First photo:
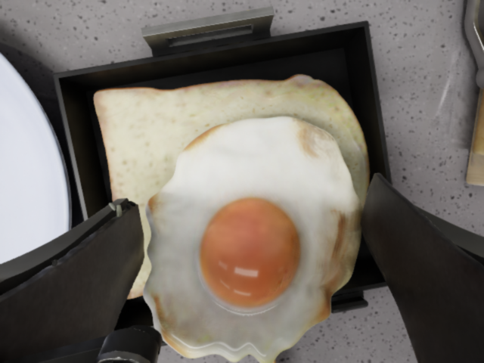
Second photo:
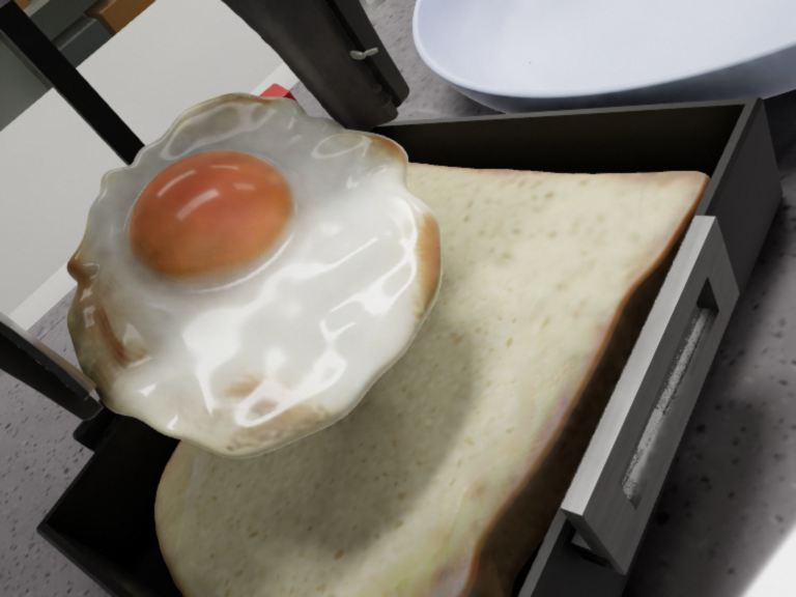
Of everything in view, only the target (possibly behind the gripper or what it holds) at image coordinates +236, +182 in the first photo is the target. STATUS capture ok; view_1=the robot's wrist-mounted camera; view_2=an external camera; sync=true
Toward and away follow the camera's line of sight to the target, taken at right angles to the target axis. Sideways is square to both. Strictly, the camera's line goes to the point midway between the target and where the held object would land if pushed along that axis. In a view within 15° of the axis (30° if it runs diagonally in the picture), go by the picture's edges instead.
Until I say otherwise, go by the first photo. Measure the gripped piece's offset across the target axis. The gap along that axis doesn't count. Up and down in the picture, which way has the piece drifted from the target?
Down
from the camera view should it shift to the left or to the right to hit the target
to the left
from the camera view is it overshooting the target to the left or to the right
to the right
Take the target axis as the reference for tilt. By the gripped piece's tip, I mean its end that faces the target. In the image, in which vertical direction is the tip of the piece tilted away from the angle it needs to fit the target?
Down
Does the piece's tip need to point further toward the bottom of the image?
No
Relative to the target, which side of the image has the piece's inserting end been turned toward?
Right
